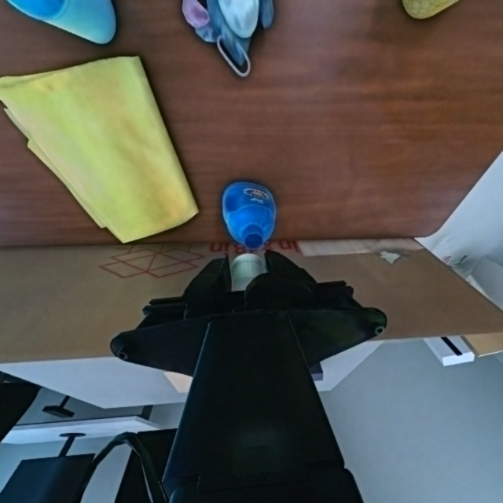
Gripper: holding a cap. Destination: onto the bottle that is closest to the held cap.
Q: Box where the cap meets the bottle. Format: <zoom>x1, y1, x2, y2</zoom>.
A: <zoom>190, 210, 290, 310</zoom>
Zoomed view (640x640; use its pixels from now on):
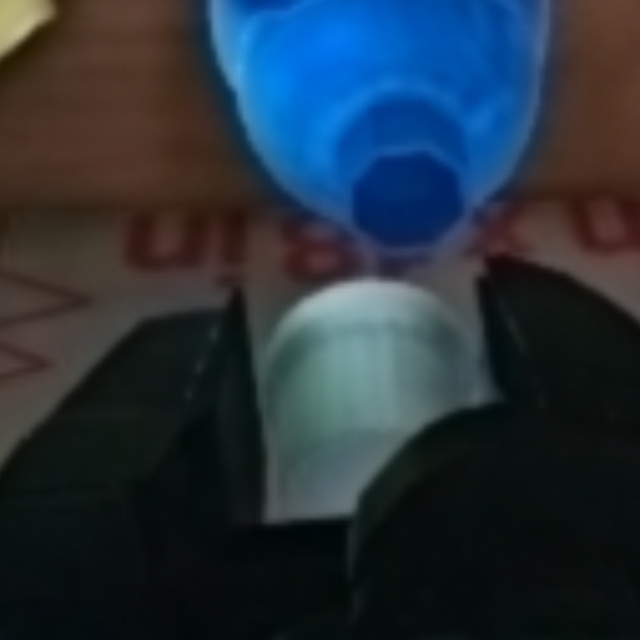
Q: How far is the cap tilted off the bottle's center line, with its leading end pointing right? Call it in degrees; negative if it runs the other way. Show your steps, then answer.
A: Leading end at [370, 364]
10 mm back along its center line: [374, 417]
If it were straight, that would be at [374, 423]
The difference has a component of 0.7 px right
At about 8.71 px/mm, that's 0.7 / 8.71 = 0.1 mm
Its tail end leans asin(0.1 / 10) = 1° that way, so its leading end points left
So: -1
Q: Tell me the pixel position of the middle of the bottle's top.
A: [407, 201]
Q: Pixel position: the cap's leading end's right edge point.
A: [475, 353]
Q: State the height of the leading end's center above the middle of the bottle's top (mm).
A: 32.9 mm
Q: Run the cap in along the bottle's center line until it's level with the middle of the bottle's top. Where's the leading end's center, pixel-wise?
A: [360, 212]
